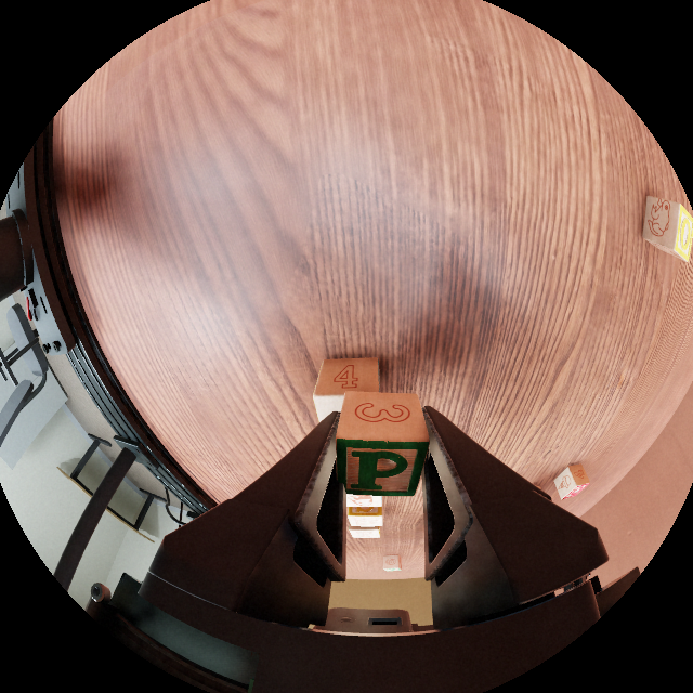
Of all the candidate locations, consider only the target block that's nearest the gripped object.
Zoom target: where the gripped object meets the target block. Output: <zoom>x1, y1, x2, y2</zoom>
<zoom>260, 260, 520, 520</zoom>
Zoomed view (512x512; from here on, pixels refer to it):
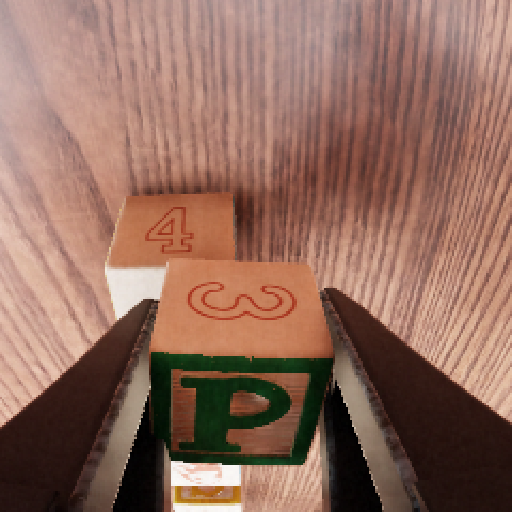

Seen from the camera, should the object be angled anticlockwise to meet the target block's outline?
Yes

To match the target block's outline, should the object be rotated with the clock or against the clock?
against

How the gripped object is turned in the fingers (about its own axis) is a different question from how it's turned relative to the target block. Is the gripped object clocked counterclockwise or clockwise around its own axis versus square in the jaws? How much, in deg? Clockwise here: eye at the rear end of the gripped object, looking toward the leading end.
Clockwise, 6°

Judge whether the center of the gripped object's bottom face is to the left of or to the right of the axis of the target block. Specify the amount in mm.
Right, 14 mm

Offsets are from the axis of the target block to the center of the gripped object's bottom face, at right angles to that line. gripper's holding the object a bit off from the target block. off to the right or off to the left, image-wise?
to the right

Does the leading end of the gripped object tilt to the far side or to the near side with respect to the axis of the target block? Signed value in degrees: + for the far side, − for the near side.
11

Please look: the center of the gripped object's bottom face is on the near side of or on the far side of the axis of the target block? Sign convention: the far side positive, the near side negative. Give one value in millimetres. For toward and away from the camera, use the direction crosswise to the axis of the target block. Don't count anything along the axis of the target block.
-7

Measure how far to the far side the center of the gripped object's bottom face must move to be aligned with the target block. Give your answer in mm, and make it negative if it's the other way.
7
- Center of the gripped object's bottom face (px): [235, 316]
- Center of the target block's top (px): [174, 314]
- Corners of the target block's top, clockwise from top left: [101, 269], [236, 266], [238, 351], [123, 351]
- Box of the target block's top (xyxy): [101, 266, 238, 351]
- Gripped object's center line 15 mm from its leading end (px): [235, 362]
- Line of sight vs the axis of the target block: 48°
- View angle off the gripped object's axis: 37°
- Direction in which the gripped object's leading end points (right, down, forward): [0.10, -0.36, 0.93]
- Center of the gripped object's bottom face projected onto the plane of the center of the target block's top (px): [234, 295]
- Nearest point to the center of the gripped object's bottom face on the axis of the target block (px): [172, 335]
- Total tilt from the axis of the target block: 11°
